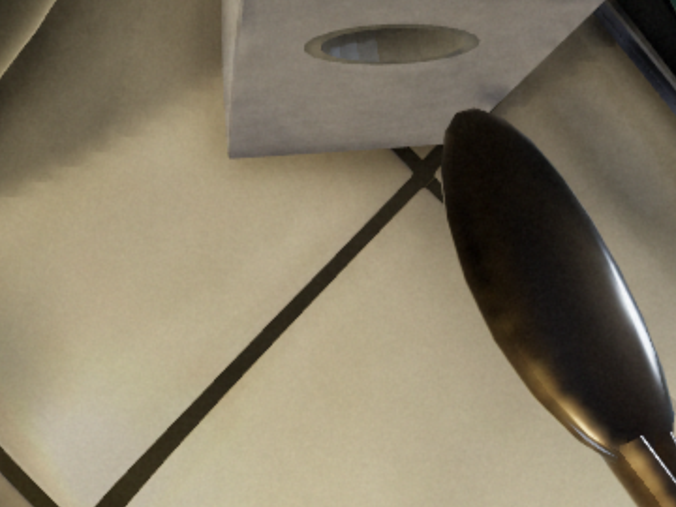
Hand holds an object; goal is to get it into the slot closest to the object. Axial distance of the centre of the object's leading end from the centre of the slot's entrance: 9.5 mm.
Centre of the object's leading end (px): (469, 109)
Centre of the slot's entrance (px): (395, 45)
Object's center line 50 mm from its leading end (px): (609, 407)
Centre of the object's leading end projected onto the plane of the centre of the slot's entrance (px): (457, 56)

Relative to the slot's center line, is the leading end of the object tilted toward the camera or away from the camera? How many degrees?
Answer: Away, 16°

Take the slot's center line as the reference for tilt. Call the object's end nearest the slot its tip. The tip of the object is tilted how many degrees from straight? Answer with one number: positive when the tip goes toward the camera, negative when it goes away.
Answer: -16°

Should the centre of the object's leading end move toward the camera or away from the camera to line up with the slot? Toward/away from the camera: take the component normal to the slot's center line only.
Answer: Toward

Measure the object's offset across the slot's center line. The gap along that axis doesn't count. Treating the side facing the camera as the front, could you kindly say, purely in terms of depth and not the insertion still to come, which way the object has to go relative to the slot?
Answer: Toward the front

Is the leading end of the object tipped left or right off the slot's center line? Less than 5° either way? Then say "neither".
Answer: Left

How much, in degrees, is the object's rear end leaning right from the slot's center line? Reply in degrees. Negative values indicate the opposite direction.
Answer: 8
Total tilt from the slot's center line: 18°
